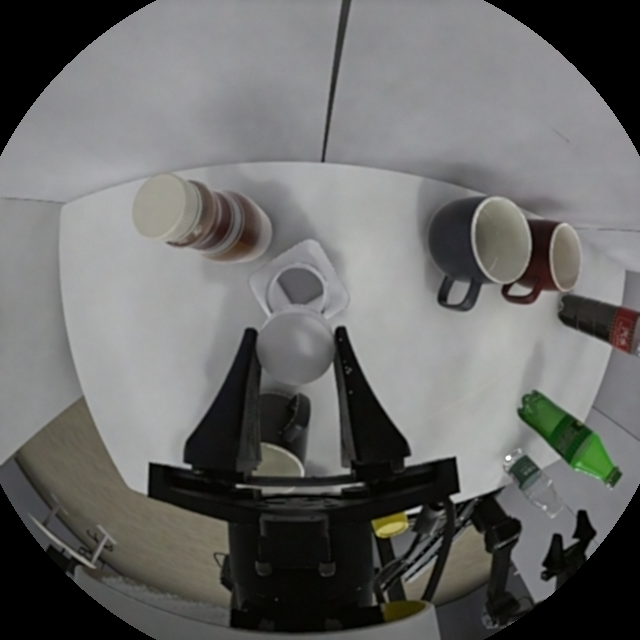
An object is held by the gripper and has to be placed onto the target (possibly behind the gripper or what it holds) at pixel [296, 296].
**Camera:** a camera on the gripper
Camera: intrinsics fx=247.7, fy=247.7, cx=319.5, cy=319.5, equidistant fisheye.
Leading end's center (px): (297, 339)
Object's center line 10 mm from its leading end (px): (296, 346)
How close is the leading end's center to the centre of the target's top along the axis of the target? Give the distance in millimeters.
Unclear from nearly end-on: probably 2 to 17 mm. A side view would help.
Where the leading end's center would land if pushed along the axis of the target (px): (297, 337)
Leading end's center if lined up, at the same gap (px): (296, 297)
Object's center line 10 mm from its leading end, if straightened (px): (296, 346)
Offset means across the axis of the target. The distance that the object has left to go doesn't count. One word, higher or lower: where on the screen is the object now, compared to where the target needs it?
lower
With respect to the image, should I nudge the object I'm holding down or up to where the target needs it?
up
